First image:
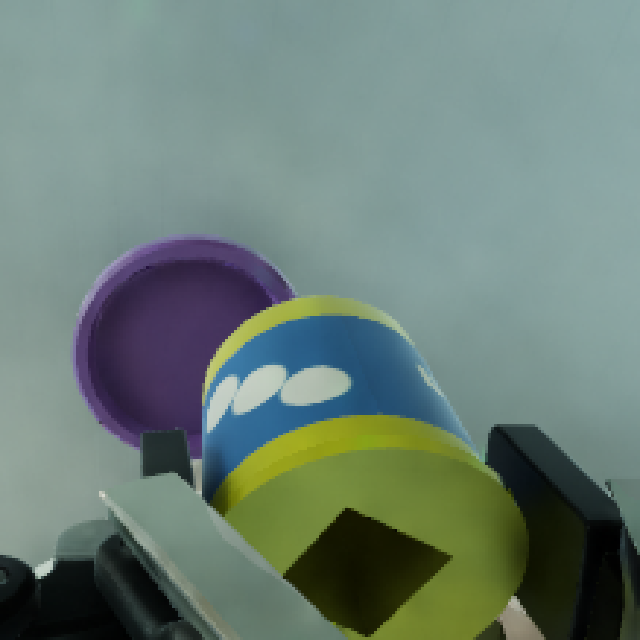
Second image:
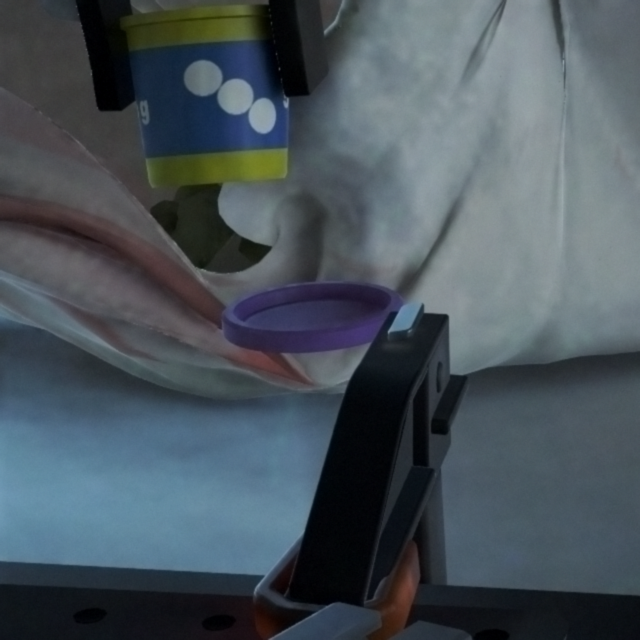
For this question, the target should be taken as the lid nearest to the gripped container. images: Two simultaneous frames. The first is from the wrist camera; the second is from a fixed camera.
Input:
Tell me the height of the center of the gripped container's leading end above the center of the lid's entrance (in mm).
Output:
38 mm
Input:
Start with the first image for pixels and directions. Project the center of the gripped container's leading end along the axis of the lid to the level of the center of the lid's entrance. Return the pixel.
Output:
[291, 318]
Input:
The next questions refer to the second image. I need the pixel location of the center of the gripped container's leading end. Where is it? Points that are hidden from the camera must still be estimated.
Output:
[218, 182]
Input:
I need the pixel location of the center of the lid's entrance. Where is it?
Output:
[312, 305]
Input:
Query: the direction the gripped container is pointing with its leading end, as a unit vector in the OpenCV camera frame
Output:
[0.07, 1.00, 0.06]
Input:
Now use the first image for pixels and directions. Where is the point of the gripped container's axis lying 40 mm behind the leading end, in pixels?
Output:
[348, 536]
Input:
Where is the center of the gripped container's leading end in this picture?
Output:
[308, 384]
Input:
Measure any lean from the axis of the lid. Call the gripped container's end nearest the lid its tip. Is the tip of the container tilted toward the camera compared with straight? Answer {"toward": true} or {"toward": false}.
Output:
{"toward": true}
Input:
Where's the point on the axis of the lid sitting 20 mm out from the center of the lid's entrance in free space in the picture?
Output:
[188, 392]
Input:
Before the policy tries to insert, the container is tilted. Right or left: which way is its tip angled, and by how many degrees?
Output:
Left, 2 degrees
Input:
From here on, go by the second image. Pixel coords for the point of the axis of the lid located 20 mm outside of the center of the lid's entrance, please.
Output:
[306, 236]
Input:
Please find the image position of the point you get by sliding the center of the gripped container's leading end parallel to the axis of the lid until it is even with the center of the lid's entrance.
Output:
[230, 313]
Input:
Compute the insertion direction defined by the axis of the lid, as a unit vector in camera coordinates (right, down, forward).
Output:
[0.07, 0.96, 0.28]
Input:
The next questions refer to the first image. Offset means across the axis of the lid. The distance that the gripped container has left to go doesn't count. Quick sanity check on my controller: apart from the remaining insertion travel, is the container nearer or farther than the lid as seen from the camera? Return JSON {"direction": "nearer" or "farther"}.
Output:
{"direction": "nearer"}
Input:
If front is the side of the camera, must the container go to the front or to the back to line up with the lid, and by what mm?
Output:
To the back, 6 mm.
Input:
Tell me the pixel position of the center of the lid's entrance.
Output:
[189, 356]
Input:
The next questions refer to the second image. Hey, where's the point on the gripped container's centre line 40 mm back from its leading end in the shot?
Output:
[207, 37]
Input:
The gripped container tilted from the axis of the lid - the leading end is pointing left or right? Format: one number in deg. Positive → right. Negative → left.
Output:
-1
